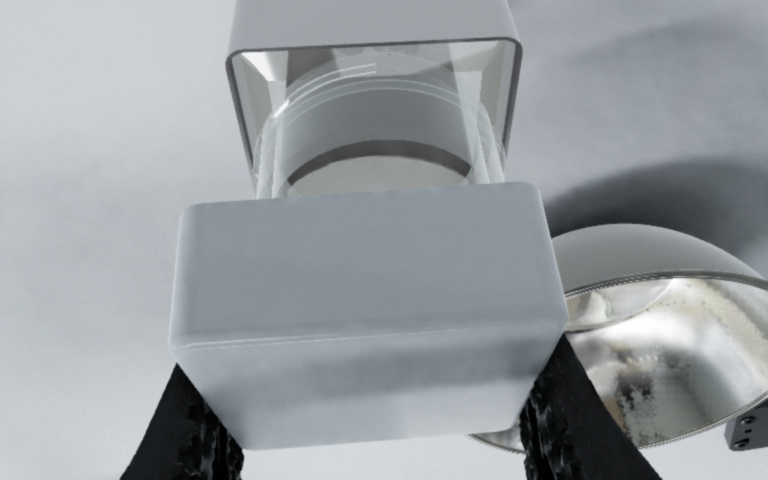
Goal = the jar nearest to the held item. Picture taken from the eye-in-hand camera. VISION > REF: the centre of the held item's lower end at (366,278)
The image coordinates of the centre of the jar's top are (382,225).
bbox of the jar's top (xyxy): [254, 126, 506, 299]
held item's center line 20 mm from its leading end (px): (373,375)
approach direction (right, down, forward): [-0.05, -0.76, 0.65]
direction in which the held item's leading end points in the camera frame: [-0.08, -0.85, 0.52]
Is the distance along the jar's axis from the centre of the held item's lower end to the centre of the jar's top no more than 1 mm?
no
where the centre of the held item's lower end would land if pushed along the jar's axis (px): (364,234)
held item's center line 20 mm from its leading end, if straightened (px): (370,367)
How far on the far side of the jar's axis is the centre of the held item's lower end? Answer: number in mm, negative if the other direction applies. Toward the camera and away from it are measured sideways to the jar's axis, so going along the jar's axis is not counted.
3
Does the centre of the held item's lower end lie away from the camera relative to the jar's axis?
yes
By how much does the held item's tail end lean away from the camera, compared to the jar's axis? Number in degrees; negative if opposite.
10
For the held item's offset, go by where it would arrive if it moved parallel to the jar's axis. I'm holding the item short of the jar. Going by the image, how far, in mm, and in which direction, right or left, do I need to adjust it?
4 mm, right
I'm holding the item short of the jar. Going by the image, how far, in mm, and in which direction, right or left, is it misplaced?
4 mm, left
